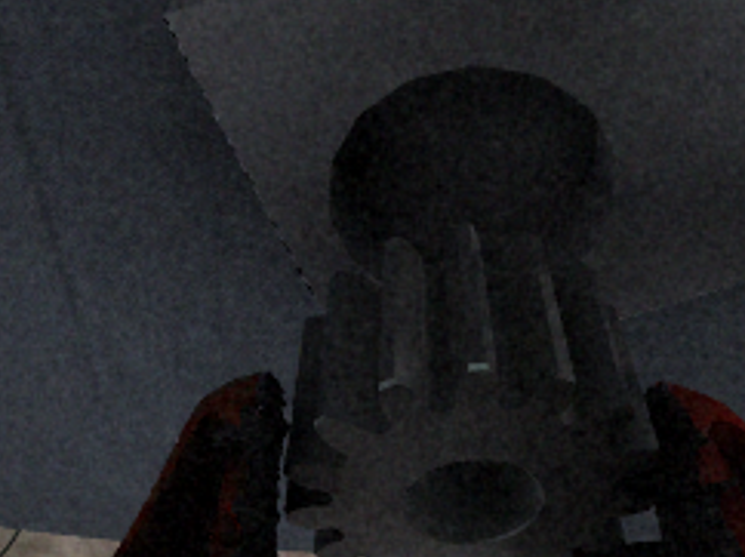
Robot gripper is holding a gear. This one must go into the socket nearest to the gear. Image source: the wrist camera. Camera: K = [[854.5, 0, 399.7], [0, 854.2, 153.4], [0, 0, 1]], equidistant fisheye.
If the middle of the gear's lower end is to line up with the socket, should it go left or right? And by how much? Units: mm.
right, 4.4 mm
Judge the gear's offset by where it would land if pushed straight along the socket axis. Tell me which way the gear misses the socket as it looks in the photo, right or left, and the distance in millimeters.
Left, 4.4 millimeters
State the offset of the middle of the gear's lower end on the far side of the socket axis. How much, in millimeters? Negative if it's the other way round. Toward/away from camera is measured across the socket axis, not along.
3.8
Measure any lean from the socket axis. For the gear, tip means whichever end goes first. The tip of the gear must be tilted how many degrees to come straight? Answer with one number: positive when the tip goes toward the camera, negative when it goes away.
+4°
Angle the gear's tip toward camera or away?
toward
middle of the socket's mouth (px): [474, 197]
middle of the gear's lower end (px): [461, 356]
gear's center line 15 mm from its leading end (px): [468, 438]
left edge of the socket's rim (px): [329, 214]
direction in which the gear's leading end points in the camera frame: [0.00, -0.47, 0.88]
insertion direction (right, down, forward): [-0.01, -0.53, 0.85]
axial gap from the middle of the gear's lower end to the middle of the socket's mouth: 30.5 mm
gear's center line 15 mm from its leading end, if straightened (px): [468, 443]
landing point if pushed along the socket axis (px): [448, 220]
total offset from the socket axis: 5.8 mm
